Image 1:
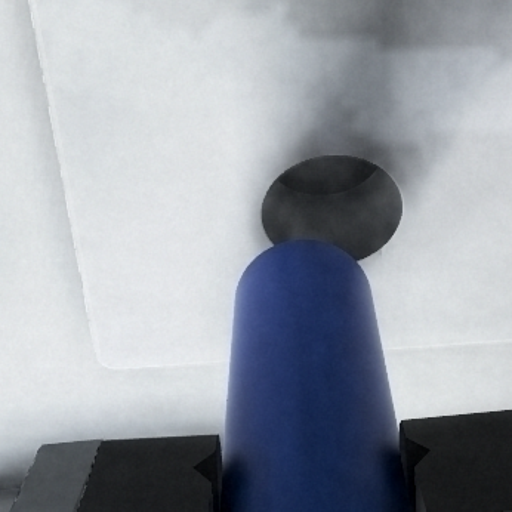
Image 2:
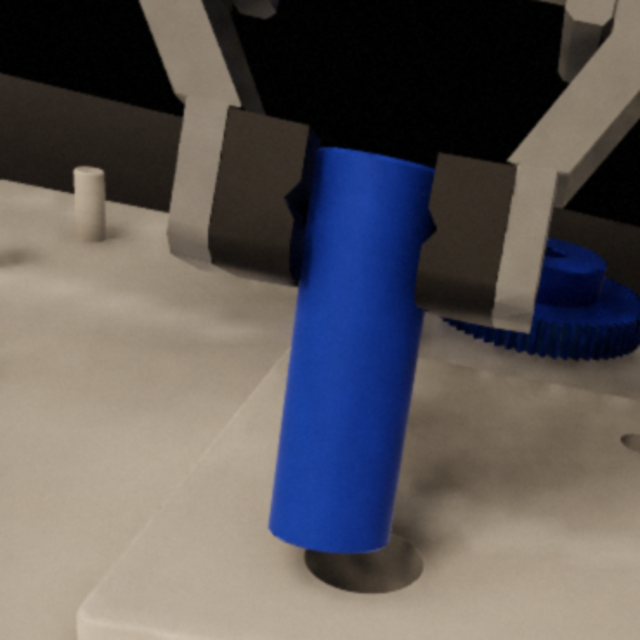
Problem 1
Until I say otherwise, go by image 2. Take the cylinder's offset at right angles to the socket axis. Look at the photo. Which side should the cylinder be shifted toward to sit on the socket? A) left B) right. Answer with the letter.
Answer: B
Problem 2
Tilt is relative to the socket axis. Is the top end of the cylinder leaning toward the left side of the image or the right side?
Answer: Right side
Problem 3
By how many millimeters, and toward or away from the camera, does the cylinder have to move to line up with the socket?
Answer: 6.2 mm away from the camera.
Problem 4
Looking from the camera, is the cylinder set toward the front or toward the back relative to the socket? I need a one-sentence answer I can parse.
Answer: It is set toward the front.
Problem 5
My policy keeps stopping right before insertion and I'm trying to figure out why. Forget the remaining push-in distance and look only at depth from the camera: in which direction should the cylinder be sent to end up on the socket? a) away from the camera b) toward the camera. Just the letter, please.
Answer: a
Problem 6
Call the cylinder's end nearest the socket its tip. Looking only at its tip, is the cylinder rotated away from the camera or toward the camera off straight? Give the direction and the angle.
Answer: Toward the camera, 17°
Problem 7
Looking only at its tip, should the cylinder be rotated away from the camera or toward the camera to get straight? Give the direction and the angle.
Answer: Away from the camera, 17°
